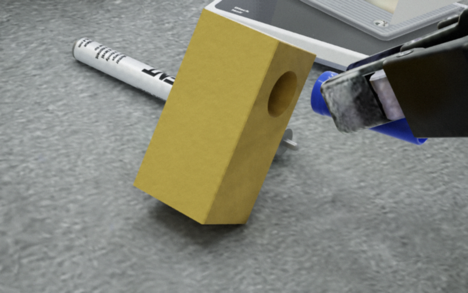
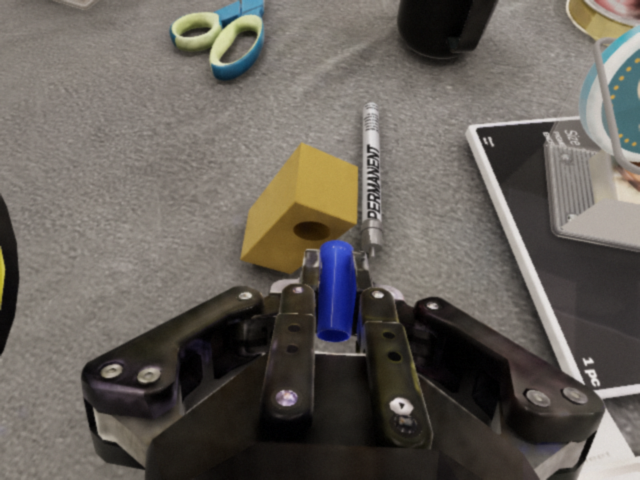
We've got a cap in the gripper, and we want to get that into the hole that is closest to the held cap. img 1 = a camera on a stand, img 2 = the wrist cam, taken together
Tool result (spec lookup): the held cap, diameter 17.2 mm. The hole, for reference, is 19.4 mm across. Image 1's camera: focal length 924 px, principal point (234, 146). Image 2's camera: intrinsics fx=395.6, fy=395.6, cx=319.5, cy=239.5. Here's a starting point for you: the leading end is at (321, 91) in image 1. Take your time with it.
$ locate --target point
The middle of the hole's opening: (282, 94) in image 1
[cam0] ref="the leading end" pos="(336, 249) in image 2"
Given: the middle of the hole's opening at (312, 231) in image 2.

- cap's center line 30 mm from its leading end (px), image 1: (389, 113)
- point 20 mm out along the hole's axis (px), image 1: (325, 114)
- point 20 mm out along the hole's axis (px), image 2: (309, 266)
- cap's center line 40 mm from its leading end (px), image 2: (333, 324)
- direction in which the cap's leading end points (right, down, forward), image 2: [0.06, -0.81, 0.58]
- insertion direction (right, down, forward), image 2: [0.06, -0.87, 0.49]
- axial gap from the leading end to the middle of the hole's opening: 10 mm
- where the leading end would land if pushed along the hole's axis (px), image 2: (337, 232)
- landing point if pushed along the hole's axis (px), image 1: (301, 82)

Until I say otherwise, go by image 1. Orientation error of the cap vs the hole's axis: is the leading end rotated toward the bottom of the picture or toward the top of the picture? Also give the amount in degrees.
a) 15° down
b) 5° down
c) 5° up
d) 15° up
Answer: b

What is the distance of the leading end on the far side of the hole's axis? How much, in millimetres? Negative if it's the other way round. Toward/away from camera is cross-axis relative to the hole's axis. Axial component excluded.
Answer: 11

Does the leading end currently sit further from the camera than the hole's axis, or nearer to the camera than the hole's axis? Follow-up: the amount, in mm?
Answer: further, 11 mm

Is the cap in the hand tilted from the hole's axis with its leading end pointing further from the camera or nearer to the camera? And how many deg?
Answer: further, 3°
